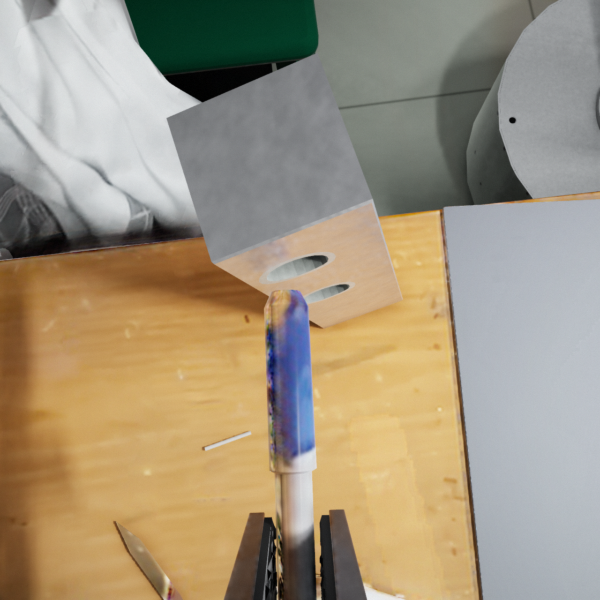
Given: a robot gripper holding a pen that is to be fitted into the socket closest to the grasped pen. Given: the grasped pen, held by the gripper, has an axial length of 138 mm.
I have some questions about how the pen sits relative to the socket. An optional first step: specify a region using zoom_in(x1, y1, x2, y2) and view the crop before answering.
zoom_in(150, 200, 440, 490)
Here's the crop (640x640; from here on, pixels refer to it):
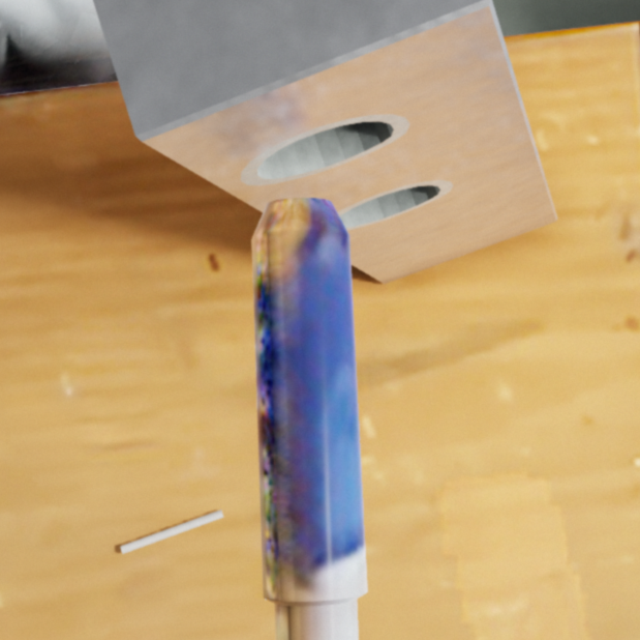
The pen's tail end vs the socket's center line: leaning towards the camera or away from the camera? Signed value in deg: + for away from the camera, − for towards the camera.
4
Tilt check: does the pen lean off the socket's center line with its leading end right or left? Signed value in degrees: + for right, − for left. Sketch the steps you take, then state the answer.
Leading end at [299, 202]
30 mm back along its center line: [308, 452]
If it were straight, that would be at [379, 439]
The difference has a component of 71.9 px left
At about 8.46 px/mm, that's 71.9 / 8.46 = 8.5 mm
Its tail end leans asin(8.5 / 30) = 16° that way, so its leading end points right
Answer: 16
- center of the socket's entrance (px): [326, 150]
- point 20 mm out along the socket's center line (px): [378, 304]
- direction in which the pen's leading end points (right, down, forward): [-0.04, -0.99, 0.12]
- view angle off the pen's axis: 82°
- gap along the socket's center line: 5.1 mm
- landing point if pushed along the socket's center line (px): [286, 163]
